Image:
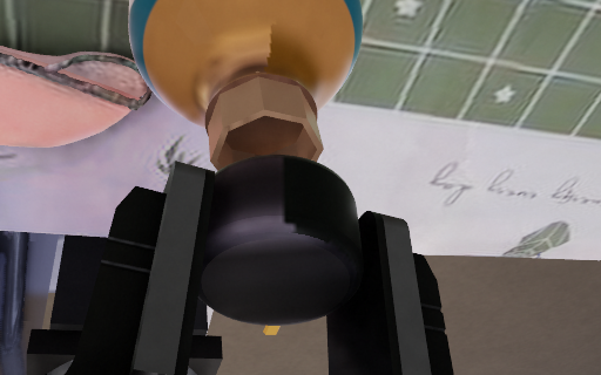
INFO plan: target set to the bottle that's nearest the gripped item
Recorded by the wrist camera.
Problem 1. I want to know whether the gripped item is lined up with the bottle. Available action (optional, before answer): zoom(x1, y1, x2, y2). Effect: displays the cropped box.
zoom(70, 0, 410, 340)
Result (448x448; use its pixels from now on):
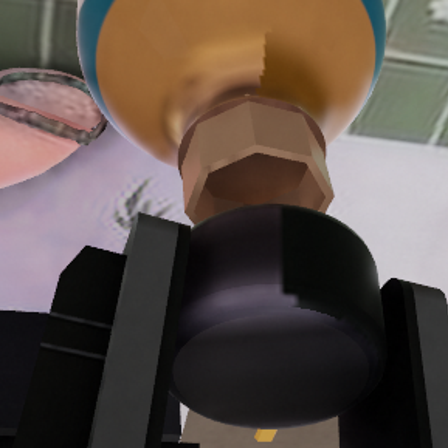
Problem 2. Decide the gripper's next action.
Swing the gripped item's tail end 6.3° right, pivoting on its leading end. Move the gripped item 5.1 mm to the far side. Then slide it straight on.
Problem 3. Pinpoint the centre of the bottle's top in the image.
[259, 204]
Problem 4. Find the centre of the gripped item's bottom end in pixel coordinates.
[271, 272]
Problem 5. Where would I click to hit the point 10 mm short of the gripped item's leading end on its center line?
[271, 328]
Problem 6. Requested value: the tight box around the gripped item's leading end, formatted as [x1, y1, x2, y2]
[166, 196, 374, 335]
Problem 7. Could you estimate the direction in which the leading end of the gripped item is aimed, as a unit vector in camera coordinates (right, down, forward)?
[-0.03, -0.72, 0.69]
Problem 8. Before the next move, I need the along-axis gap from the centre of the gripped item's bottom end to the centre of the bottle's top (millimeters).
20.0
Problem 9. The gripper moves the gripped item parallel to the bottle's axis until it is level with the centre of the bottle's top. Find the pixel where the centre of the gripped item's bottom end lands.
[257, 181]
